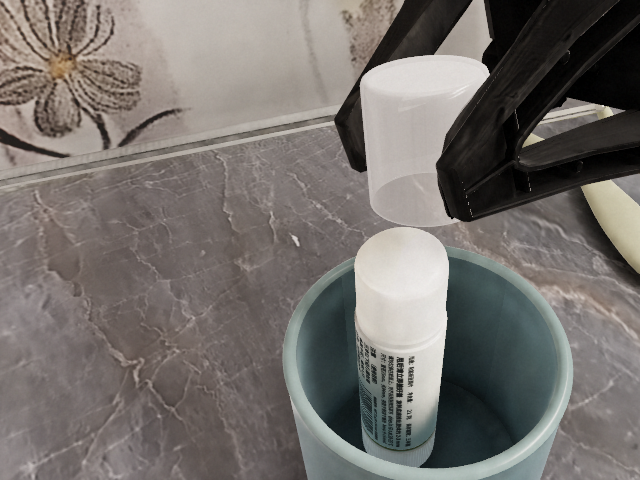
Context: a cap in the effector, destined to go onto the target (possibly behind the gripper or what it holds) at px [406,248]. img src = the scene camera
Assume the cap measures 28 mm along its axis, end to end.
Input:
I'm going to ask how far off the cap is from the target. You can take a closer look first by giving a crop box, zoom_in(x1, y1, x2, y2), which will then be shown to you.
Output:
zoom_in(270, 30, 550, 310)
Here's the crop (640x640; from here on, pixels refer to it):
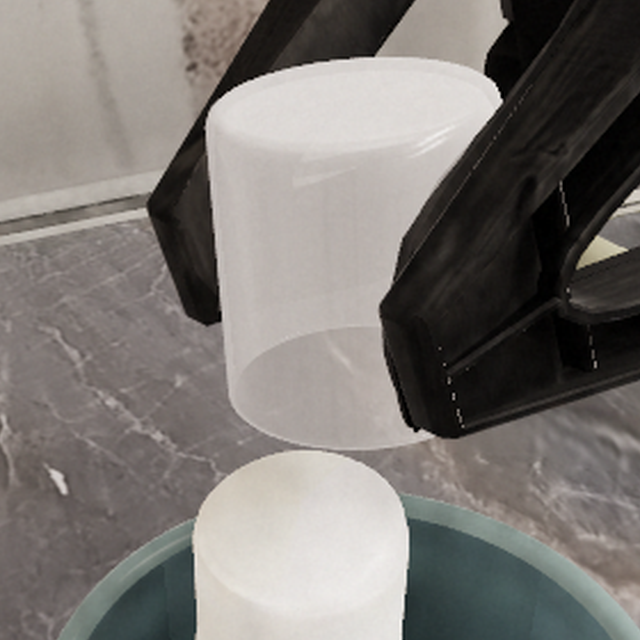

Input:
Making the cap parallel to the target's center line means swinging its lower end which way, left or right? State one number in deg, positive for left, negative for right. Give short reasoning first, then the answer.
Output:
Lower end at (360, 382)
20 mm back along its center line: (353, 184)
If it were straight, that would be at (368, 205)
The difference has a component of 15.1 px left
At about 11.59 px/mm, that's 15.1 / 11.59 = 1.3 mm
Its upper end leans asin(1.3 / 20) = 4° that way, so its lower end points right
=> 4

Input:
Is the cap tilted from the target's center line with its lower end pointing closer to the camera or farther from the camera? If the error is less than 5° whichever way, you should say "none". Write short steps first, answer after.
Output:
Lower end at (360, 382)
20 mm back along its center line: (353, 184)
If it were straight, that would be at (368, 205)
The difference has a component of 25.6 px farther from the camera
At about 6.3 px/mm, that's 25.6 / 6.3 = 4.1 mm
Its upper end leans asin(4.1 / 20) = 12° that way, so its lower end points closer to the camera
=> closer

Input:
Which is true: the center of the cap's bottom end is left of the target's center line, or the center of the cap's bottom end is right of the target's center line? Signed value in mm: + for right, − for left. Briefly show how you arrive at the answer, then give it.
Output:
Lower end at (360, 382), target at (312, 498)
Gap along the axis ≈ 17.7 mm
Pushed straight on, it lands at (355, 510)
Its miss has a component of 43.3 px right
Scale that way ≈ 9.54 px/mm
Offset = 43.3 / 9.54 = 4.5 mm
=> 4.5

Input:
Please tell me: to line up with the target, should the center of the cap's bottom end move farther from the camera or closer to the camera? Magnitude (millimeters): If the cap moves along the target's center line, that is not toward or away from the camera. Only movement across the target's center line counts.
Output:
1.6 mm farther
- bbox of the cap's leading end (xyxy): [229, 323, 497, 451]
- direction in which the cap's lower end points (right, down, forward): [0.13, 0.84, 0.52]
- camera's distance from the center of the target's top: 14.8 cm
